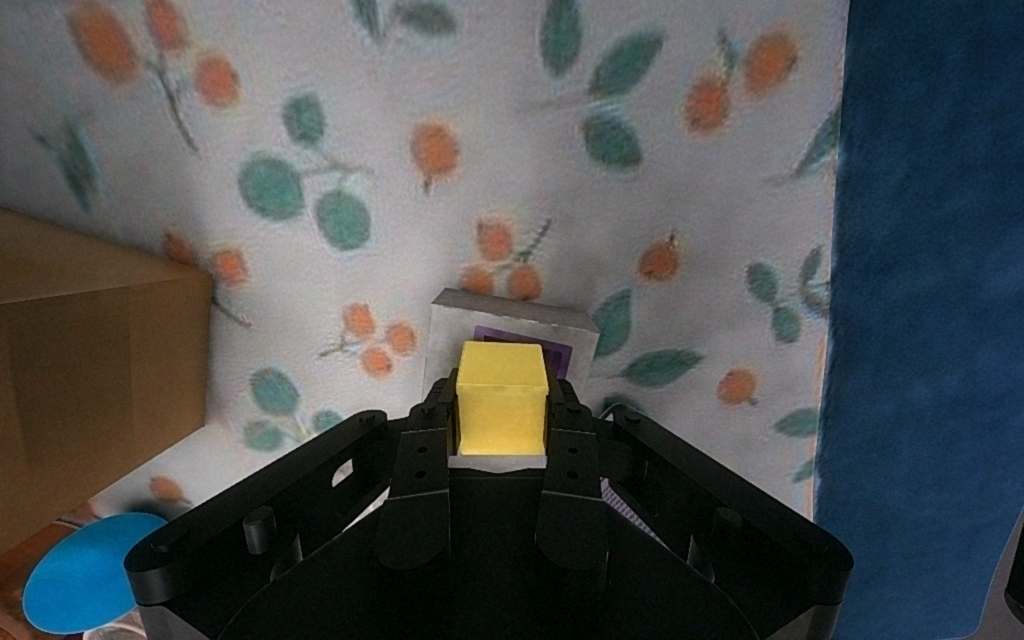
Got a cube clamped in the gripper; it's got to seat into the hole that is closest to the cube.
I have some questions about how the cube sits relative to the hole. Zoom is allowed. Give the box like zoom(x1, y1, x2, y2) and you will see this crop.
zoom(400, 250, 630, 480)
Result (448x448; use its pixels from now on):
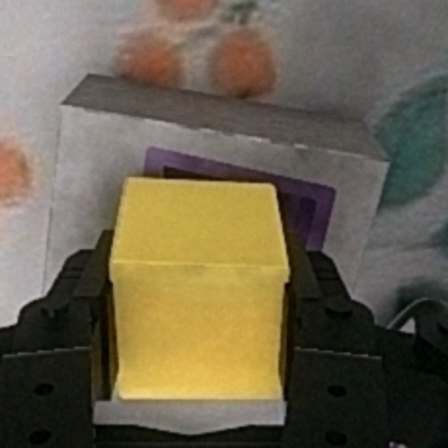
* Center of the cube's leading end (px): [201, 242]
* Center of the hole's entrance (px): [226, 253]
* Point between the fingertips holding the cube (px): [200, 278]
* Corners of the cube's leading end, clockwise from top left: [124, 176], [275, 174], [270, 302], [134, 303]
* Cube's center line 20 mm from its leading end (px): [200, 293]
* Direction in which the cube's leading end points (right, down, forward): [-0.01, -0.42, 0.91]
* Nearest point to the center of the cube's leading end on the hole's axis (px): [226, 260]
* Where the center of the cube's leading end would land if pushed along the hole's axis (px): [202, 235]

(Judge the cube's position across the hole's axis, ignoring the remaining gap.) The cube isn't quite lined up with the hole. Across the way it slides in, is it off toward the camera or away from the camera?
toward

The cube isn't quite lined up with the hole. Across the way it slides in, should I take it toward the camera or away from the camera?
away

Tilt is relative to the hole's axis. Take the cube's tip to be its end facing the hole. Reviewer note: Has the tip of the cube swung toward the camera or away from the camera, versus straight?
The tip has swung 6° toward the camera.

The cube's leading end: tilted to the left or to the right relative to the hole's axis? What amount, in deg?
1 degree left

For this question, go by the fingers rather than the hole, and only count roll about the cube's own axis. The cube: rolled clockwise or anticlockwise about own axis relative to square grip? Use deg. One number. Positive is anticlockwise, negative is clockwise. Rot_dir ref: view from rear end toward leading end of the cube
1

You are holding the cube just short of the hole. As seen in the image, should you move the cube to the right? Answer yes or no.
Yes

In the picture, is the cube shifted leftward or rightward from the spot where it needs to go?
It's shifted leftward.

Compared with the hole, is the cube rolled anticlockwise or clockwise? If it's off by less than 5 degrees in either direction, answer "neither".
Anticlockwise

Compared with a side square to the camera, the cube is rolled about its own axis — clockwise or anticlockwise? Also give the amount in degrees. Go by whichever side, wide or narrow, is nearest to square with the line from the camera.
2 degrees anticlockwise
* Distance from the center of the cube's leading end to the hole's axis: 8.1 mm
